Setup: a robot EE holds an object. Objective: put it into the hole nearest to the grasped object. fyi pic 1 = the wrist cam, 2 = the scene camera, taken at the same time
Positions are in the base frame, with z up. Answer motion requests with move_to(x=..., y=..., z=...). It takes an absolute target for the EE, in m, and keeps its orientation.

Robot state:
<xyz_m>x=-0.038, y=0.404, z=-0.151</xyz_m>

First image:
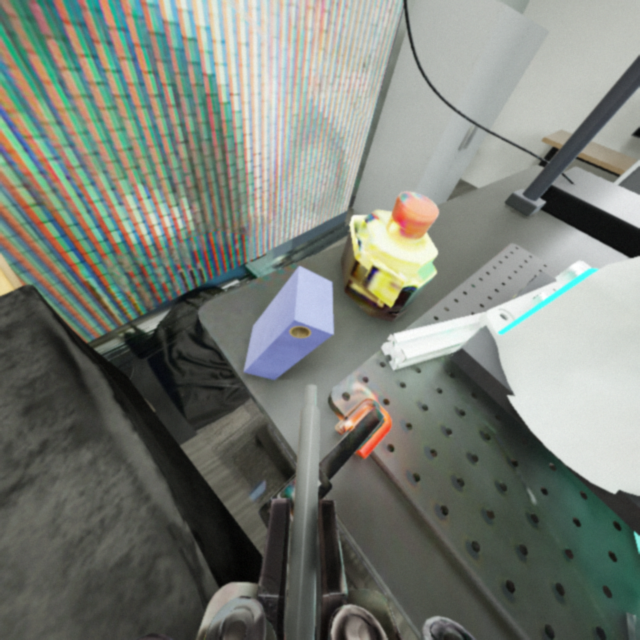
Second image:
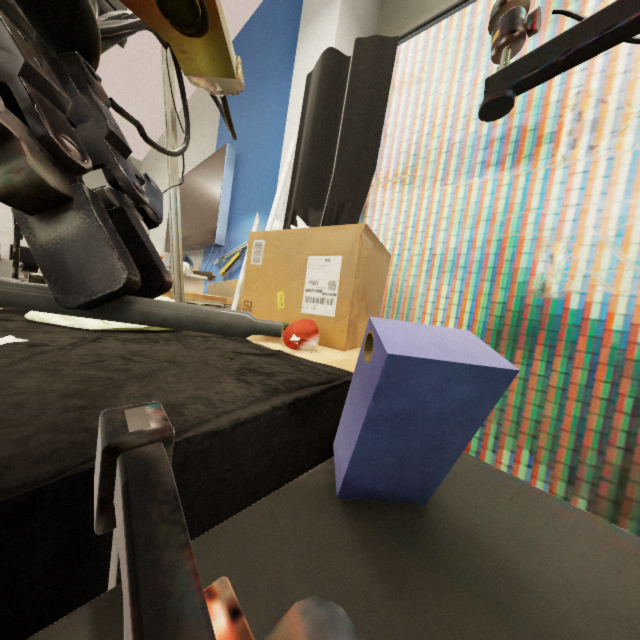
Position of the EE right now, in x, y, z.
x=-0.038, y=0.404, z=-0.151
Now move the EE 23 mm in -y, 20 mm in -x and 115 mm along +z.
move_to(x=-0.058, y=0.381, z=-0.036)
